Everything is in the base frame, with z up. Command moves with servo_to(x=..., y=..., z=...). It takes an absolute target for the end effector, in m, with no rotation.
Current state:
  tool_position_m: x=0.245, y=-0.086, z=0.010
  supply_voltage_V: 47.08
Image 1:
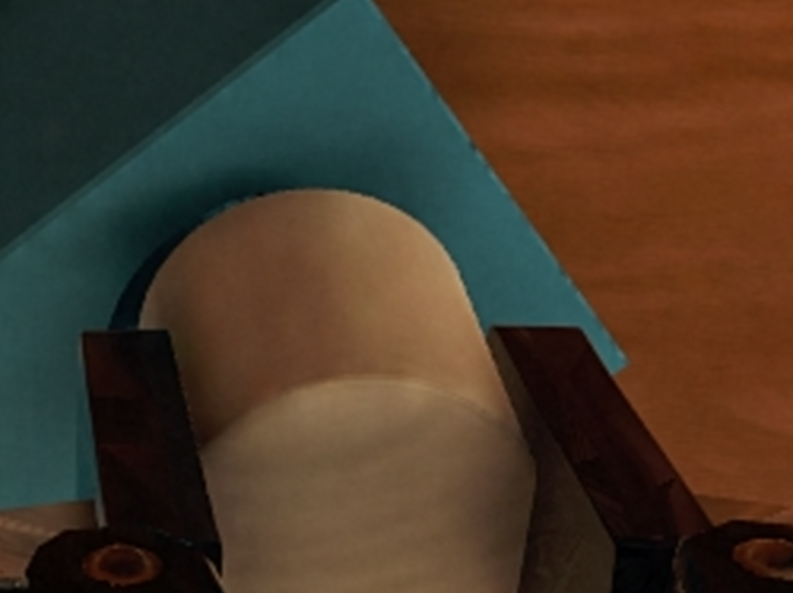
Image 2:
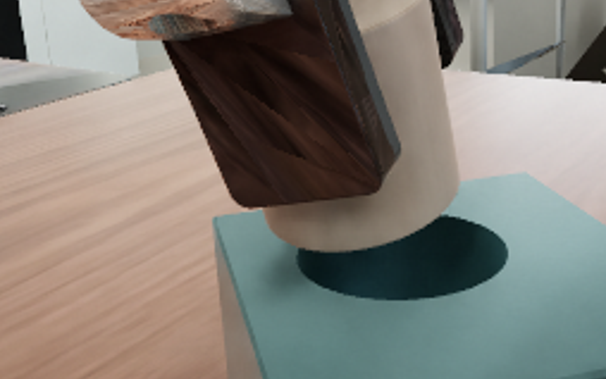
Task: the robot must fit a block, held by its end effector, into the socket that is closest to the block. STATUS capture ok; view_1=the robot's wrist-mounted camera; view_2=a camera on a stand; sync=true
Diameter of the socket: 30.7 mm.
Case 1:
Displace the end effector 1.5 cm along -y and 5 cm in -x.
servo_to(x=0.195, y=-0.101, z=0.010)
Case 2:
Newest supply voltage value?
47.08 V
